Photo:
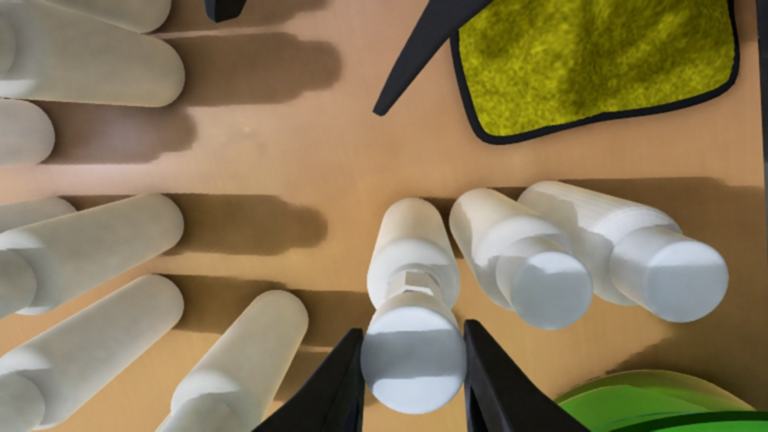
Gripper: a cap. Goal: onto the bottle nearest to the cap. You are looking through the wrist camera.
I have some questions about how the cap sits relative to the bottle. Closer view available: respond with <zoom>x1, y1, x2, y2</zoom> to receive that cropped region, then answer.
<zoom>310, 192, 550, 432</zoom>
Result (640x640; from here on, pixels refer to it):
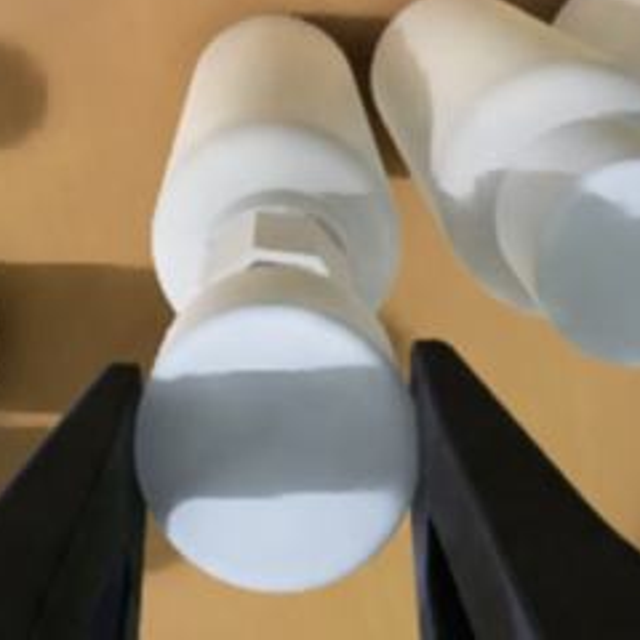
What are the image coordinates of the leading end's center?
(276, 387)
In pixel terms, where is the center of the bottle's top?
(276, 325)
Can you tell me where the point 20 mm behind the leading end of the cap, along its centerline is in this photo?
(276, 441)
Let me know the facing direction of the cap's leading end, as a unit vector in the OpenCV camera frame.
[0.07, 0.03, 1.00]
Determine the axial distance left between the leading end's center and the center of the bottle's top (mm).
22.8 mm
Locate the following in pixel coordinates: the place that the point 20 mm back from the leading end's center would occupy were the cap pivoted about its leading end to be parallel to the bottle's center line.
(278, 492)
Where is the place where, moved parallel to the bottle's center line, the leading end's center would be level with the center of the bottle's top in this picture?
(275, 301)
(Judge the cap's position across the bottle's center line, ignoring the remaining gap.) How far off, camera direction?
3.0 mm too close to the camera.
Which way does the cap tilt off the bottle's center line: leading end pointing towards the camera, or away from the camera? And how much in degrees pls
away, 13°
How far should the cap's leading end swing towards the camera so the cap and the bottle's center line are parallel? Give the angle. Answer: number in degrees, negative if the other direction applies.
+13
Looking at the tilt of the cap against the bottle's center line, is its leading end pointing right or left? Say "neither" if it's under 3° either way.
neither
